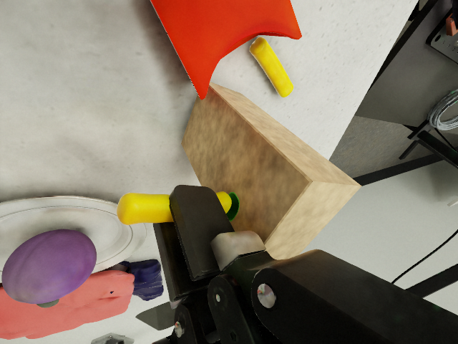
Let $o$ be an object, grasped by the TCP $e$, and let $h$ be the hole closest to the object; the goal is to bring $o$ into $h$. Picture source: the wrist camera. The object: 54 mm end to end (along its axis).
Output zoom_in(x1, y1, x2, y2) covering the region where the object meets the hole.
zoom_in(120, 130, 270, 280)
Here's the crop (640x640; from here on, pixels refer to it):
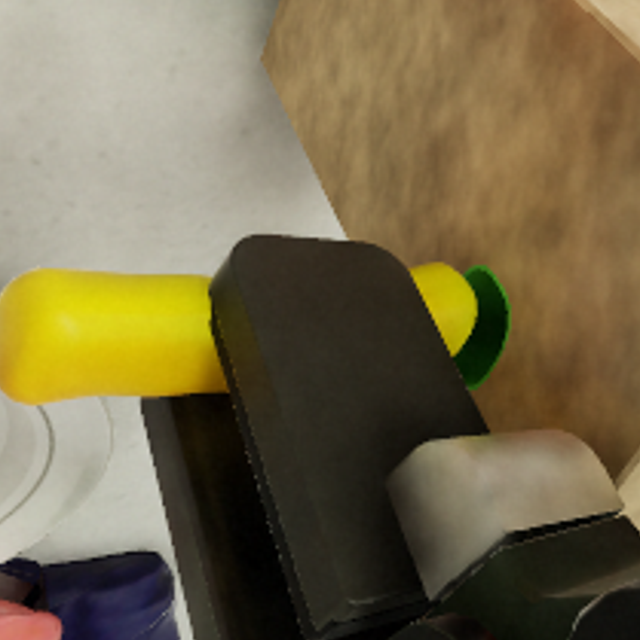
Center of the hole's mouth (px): [473, 328]
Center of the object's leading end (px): [451, 314]
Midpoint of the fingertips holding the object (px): [276, 313]
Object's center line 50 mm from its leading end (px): [50, 339]
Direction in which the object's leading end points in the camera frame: [0.70, 0.07, 0.71]
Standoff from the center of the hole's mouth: 0.9 mm
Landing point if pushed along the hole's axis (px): [457, 314]
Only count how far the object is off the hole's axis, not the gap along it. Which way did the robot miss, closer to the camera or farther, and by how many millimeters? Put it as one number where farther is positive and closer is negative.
+3.5 mm
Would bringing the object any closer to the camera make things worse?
No
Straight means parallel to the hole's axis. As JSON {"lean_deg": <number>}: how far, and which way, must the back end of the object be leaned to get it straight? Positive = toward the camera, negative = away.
{"lean_deg": -11.0}
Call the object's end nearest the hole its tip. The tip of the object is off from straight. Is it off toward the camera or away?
away
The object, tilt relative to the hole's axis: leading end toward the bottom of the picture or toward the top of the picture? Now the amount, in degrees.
Up, 2.6°
